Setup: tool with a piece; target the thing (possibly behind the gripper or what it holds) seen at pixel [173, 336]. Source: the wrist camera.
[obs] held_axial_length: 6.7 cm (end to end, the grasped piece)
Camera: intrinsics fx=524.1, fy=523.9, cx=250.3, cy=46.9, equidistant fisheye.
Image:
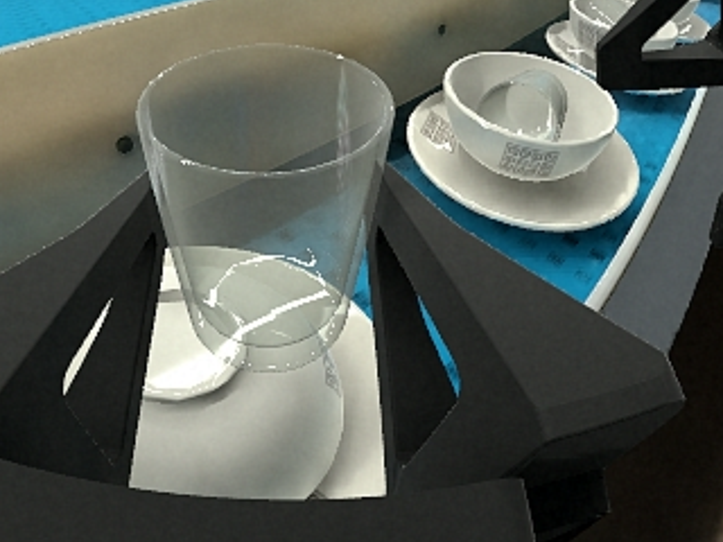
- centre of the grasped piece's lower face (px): (268, 312)
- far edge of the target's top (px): (171, 280)
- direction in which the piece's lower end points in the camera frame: [0.03, 0.91, 0.42]
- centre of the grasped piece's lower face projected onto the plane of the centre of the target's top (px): (267, 357)
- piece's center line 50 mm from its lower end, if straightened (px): (270, 167)

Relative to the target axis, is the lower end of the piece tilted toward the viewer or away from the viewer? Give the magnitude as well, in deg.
0 degrees

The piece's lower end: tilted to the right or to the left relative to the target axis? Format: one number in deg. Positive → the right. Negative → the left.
1

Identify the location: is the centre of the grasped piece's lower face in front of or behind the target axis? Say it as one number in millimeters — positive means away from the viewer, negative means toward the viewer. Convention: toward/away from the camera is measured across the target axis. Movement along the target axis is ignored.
-11

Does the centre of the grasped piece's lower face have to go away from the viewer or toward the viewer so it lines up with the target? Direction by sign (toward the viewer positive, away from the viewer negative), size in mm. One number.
-11
